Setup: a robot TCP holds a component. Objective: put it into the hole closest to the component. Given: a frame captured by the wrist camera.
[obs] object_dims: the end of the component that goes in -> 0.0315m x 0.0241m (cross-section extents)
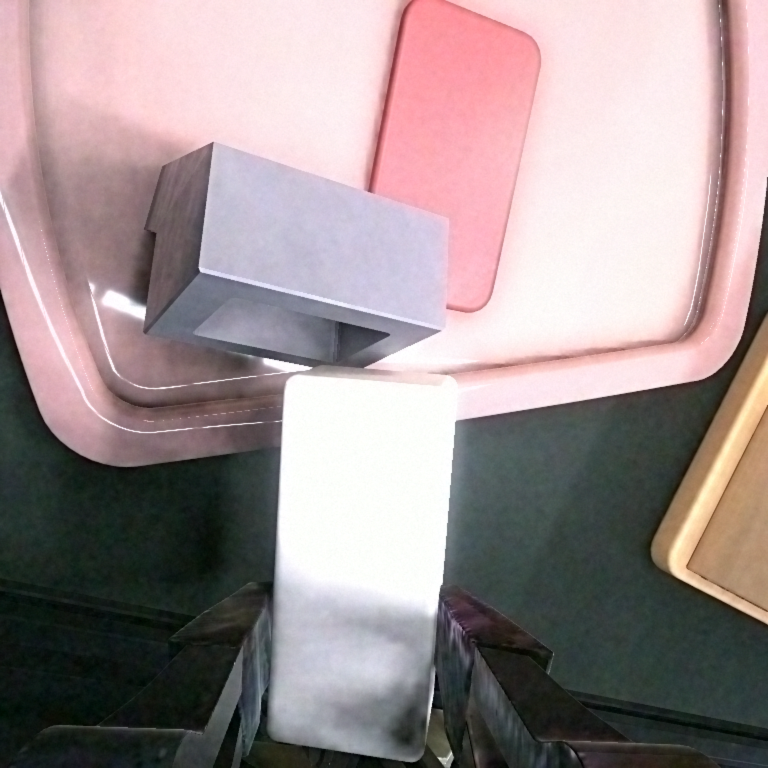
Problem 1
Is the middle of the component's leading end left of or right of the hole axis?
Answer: right
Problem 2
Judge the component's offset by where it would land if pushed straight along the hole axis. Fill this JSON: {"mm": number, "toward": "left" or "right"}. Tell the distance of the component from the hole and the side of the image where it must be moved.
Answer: {"mm": 17.4, "toward": "left"}
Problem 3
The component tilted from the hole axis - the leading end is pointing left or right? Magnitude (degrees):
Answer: 1 degree left
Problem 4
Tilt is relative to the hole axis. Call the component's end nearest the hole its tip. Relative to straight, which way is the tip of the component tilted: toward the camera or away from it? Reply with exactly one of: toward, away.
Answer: toward
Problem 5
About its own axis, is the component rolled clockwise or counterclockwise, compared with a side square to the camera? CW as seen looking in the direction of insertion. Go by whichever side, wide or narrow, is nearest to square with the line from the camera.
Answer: counterclockwise
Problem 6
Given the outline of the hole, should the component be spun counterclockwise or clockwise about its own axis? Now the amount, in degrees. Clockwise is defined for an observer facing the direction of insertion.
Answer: 37 degrees clockwise
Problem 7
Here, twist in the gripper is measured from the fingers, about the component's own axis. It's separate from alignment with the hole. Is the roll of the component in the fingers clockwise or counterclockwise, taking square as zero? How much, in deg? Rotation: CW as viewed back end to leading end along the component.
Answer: 13 degrees counterclockwise
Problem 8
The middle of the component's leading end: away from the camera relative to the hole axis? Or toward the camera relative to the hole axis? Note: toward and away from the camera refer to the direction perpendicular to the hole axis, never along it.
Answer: away
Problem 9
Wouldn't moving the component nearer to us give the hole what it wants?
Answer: Yes
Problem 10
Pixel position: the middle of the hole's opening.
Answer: [289, 334]
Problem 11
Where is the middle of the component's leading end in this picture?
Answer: [376, 374]
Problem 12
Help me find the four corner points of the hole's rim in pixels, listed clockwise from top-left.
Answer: [190, 334], [231, 296], [393, 334], [336, 363]
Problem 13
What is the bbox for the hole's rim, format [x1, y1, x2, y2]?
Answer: [190, 296, 393, 363]
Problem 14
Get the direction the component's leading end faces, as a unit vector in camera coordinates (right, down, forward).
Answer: [0.07, -0.99, -0.12]
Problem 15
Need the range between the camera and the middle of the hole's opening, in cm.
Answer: 14.9 cm
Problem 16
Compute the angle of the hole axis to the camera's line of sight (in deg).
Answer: 72
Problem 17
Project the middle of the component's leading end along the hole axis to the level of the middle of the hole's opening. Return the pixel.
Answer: [378, 343]
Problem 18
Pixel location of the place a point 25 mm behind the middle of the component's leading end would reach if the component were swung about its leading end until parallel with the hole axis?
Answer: [369, 502]
